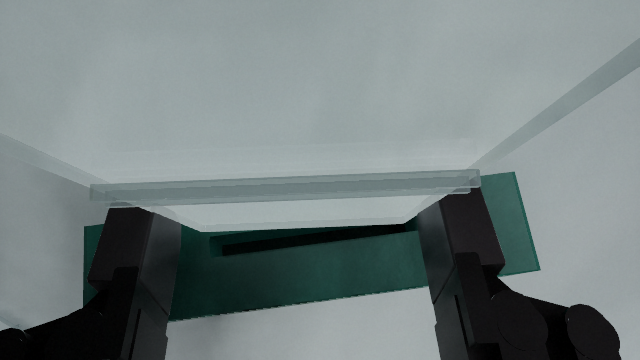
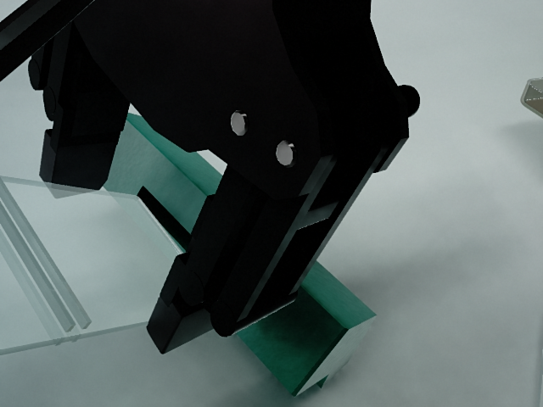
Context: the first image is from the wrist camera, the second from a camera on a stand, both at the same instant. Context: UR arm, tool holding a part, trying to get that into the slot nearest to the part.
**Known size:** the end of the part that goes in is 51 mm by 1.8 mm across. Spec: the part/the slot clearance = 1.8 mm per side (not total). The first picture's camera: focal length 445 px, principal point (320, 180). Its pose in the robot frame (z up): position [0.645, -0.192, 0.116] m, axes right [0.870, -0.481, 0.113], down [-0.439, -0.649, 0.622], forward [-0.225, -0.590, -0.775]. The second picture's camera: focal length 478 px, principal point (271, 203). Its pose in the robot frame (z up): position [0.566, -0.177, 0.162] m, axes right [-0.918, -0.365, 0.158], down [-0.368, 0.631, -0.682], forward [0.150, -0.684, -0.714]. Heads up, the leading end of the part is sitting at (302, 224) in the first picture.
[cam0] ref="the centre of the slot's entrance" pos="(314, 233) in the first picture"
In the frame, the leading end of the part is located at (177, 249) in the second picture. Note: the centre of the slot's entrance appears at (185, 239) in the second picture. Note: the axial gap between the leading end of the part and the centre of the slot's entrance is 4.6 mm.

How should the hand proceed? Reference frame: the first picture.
Tilt the part's rear end 3.5° up in the image, pivoting on its leading end. Turn it 5.2° counterclockwise, as seen from its rear end. Move the part 2.9 mm right and 1.5 mm down in the image. Then slide it straight in.
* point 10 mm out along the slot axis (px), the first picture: (314, 226)
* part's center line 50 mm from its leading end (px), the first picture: (289, 182)
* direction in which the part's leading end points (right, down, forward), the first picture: [0.00, 0.22, 0.98]
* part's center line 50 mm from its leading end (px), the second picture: (42, 249)
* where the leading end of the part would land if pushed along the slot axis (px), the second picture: (187, 248)
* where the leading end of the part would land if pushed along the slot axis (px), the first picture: (303, 227)
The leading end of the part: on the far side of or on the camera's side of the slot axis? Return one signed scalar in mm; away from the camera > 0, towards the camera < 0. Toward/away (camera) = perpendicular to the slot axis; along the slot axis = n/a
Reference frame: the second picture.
-0.8
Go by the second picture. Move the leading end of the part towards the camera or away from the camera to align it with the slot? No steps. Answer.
away
